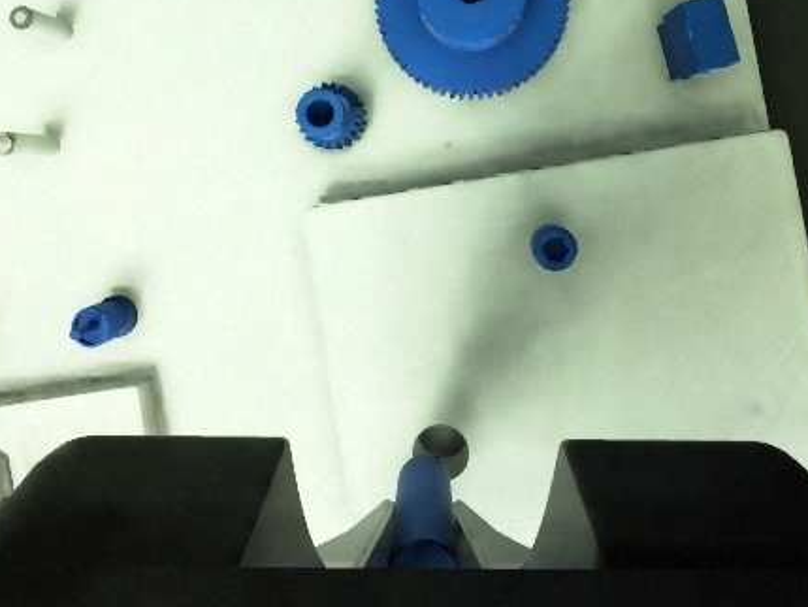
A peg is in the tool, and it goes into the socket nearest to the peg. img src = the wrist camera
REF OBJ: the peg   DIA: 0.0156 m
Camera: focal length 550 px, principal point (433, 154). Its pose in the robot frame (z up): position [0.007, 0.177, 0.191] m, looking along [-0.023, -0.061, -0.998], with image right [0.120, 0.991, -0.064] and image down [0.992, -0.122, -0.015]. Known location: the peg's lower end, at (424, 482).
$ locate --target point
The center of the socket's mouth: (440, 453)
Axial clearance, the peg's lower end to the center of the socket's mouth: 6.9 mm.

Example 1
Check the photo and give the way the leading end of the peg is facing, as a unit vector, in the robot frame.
[0.15, -0.09, -0.98]
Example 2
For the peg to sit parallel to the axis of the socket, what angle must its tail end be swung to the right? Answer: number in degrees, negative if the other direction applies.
-3.2
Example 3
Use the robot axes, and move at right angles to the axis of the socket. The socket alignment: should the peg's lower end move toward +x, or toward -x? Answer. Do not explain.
-x
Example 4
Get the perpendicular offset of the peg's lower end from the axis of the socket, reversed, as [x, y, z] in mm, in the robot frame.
[-4.7, 5.2, 0.0]
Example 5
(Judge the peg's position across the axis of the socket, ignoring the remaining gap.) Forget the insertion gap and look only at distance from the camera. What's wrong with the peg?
Too far from the camera.
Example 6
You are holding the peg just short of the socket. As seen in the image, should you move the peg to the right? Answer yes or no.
Yes
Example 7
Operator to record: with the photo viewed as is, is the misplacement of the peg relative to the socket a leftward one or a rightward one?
Leftward
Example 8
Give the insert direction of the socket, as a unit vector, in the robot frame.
[0.00, 0.00, -1.00]
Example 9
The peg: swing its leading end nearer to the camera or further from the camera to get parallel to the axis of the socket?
Nearer
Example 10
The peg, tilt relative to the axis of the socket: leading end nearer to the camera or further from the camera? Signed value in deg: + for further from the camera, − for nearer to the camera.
9.4
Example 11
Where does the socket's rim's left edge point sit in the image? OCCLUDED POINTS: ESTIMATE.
(412, 448)
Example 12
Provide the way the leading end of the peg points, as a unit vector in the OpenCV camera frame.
[-0.01, 0.17, 0.99]
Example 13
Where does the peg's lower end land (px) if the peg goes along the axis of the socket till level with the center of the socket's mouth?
(425, 469)
